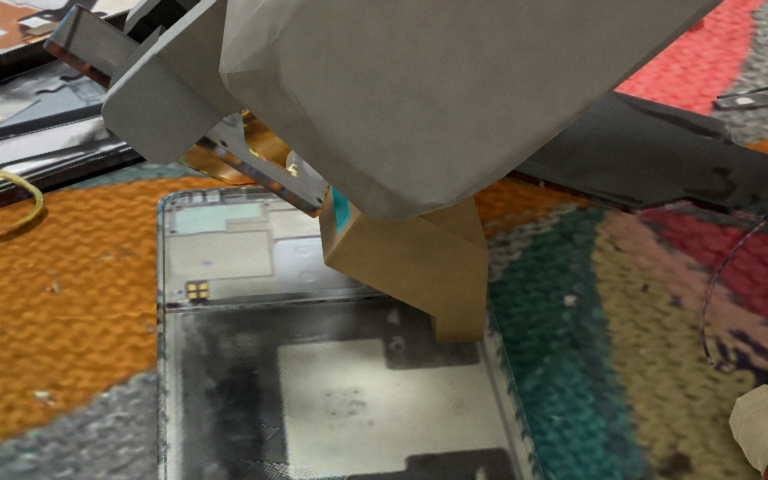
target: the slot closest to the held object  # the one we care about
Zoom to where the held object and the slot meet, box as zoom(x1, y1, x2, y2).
zoom(170, 70, 430, 330)
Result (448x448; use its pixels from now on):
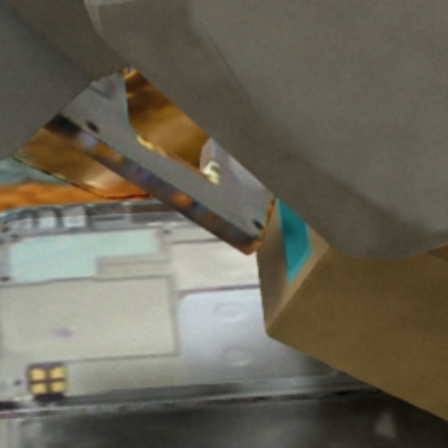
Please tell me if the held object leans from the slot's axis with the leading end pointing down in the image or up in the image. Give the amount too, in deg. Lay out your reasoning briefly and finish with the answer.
Leading end at [270, 221]
20 mm back along its center line: [138, 134]
If it were straight, that would be at [130, 153]
The difference has a component of 20.2 px up in the image
At about 8.3 px/mm, that's 20.2 / 8.3 = 2.4 mm
Its tail end leans asin(2.4 / 20) = 7° that way, so its leading end points down in the image
=> down, 7°
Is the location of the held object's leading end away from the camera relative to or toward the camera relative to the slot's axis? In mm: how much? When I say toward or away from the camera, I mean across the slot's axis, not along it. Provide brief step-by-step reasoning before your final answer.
Leading end at [270, 221], slot at [292, 219]
Gap along the axis ≈ 3.4 mm
Pushed straight in, it lands at [294, 233]
Its miss has a component of 7.3 px toward the camera
Scale that way ≈ 2.77 px/mm
Offset = 7.3 / 2.77 = 2.6 mm
=> toward, 2.6 mm
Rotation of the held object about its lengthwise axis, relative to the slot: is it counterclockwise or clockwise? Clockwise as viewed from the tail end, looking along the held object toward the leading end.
clockwise
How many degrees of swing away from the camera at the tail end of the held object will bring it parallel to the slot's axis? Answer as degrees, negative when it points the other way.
-3
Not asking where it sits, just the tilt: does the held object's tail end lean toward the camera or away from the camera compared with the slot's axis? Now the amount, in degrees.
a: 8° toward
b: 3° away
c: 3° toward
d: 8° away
b
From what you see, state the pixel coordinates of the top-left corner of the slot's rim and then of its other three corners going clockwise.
[296, 167], [308, 247], [289, 274], [277, 193]
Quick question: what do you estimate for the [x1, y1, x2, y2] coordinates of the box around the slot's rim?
[277, 167, 308, 274]
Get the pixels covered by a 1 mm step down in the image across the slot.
8.0
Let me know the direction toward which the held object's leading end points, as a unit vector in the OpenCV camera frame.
[0.79, 0.52, 0.33]
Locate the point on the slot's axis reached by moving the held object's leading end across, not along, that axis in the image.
[269, 208]
